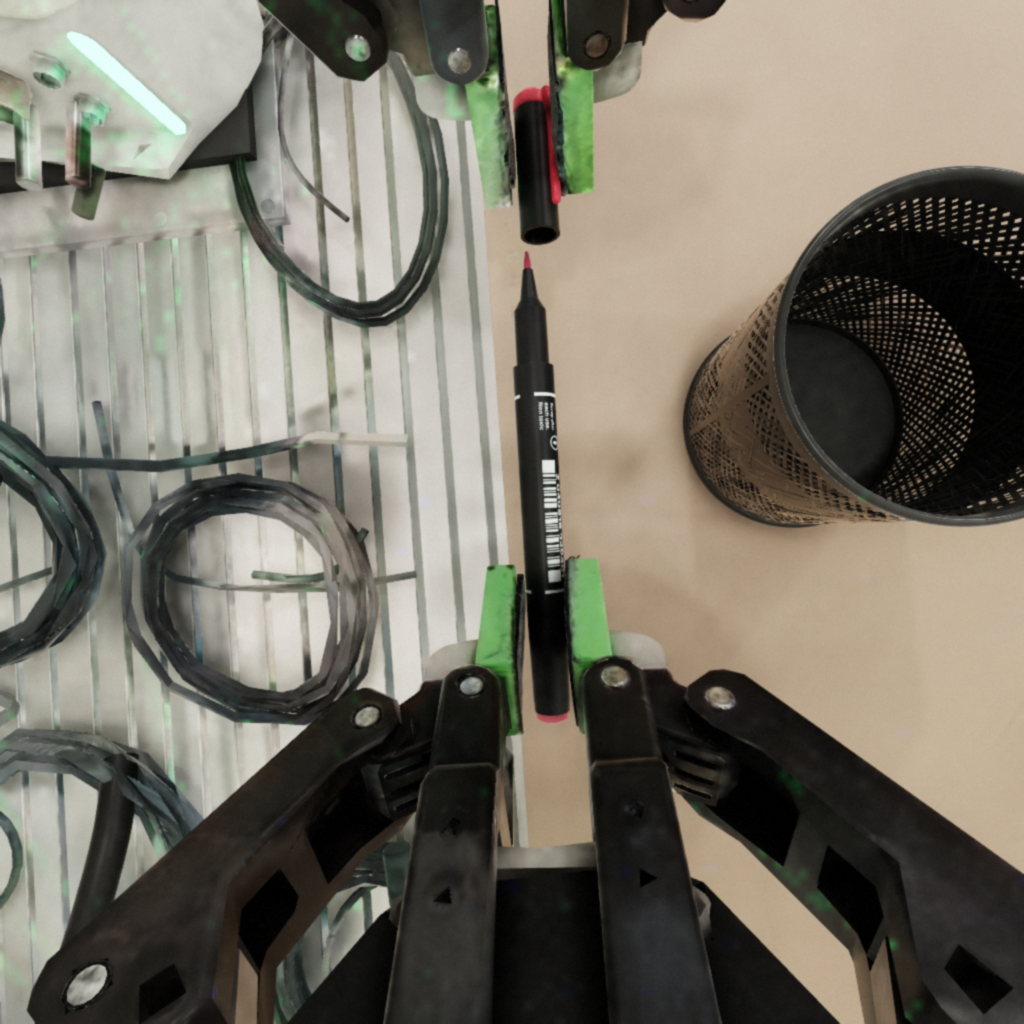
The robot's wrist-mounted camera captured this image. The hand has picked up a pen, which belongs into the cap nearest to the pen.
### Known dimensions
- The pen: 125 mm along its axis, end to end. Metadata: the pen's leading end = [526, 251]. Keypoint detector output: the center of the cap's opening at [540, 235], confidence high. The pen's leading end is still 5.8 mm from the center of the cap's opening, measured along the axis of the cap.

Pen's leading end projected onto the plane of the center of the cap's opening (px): [525, 229]
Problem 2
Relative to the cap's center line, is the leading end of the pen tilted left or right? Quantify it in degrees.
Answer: 0.4° right
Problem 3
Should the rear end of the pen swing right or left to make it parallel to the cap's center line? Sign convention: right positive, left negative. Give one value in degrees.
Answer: +0.4
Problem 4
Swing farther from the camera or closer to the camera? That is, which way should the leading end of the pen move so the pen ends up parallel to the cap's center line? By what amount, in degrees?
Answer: 1.1° farther
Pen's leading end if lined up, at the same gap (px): [541, 256]
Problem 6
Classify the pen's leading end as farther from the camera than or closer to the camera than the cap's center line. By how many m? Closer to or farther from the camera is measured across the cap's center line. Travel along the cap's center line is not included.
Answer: 0.0039 m closer
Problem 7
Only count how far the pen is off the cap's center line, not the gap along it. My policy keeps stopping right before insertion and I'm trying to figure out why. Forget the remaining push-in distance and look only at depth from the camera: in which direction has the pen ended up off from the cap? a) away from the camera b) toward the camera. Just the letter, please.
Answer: b
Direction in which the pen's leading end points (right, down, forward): [-0.06, -1.00, 0.00]
